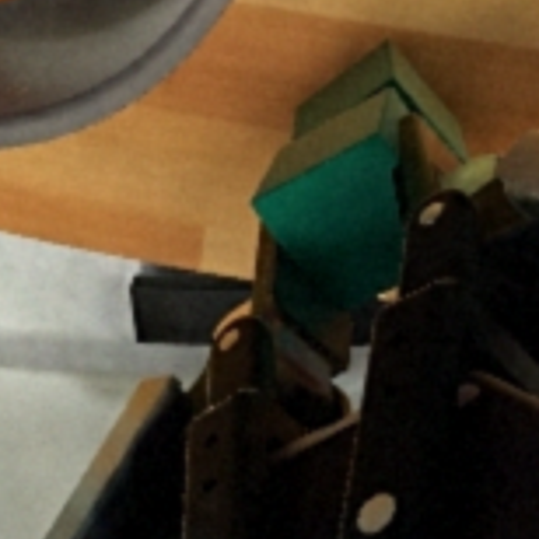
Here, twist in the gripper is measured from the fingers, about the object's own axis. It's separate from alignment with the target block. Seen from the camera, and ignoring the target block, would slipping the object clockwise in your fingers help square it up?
No
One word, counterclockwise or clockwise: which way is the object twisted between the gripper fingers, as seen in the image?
clockwise
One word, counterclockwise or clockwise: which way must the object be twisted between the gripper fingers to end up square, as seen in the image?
counterclockwise
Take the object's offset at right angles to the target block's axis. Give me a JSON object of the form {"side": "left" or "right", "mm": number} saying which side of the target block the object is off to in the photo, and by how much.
{"side": "left", "mm": 2}
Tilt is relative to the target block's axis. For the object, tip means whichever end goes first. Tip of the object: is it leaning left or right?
Right.
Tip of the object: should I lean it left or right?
Left.
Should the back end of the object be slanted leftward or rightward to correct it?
It should be slanted rightward.
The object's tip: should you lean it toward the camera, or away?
toward
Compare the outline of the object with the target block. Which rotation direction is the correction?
Counterclockwise
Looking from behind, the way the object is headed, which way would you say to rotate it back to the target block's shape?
Counterclockwise.
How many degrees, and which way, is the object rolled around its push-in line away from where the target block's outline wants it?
5° clockwise.
